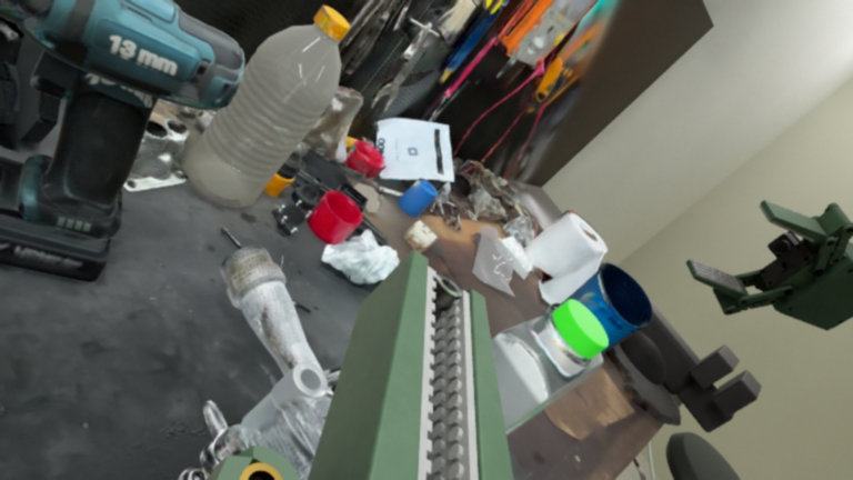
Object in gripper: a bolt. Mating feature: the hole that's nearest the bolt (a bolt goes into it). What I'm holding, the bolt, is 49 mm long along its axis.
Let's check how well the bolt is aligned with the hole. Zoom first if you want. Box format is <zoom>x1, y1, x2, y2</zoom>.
<zoom>270, 310, 390, 430</zoom>
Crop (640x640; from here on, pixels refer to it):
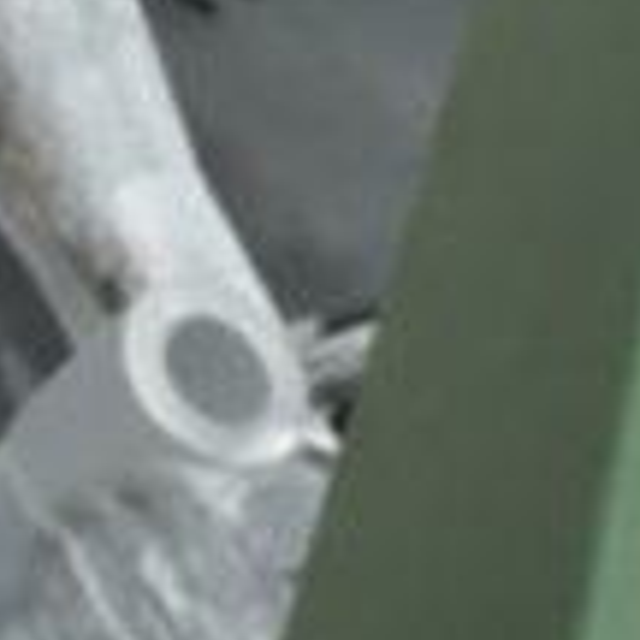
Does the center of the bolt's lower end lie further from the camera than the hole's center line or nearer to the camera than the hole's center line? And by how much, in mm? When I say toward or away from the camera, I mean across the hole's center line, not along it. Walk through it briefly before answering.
Leading end at (366, 444), hole at (219, 368)
Gap along the axis ≈ 1.5 mm
Pushed straight in, it lands at (349, 459)
Its miss has a component of 35.4 px further from the camera
Scale that way ≈ 13.08 px/mm
Offset = 35.4 / 13.08 = 2.7 mm
Final answer: 2.7 mm further
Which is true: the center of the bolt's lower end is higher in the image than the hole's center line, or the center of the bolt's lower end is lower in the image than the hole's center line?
lower
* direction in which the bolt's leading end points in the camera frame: [-0.63, 0.66, 0.42]
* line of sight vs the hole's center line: 48°
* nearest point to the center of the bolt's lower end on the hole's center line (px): (235, 352)
